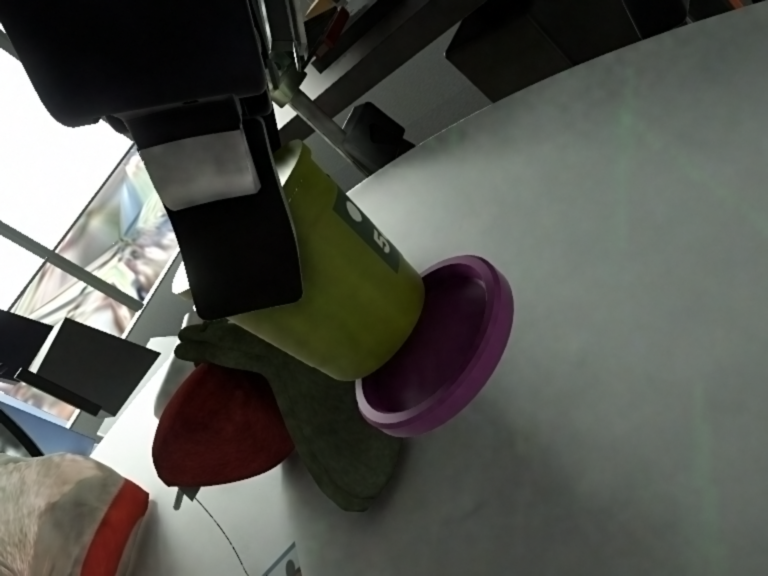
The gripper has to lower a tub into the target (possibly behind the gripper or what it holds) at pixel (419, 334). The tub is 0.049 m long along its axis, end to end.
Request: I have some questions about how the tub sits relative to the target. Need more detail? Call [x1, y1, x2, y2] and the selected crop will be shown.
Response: [290, 190, 560, 460]
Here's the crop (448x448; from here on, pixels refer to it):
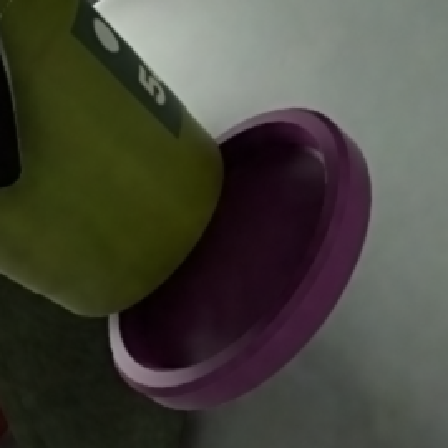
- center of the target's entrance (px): (214,240)
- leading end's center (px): (143,224)
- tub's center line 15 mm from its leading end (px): (79,172)
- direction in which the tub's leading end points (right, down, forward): [0.68, 0.59, 0.43]
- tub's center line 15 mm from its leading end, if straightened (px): (75,176)
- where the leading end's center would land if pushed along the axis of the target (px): (153,231)

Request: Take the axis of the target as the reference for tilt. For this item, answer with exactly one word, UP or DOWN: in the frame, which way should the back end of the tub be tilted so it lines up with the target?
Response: DOWN

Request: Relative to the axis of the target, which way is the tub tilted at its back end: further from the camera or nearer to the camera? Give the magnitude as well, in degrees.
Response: 0°

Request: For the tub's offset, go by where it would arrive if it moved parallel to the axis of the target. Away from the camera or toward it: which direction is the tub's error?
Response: Away from the camera.
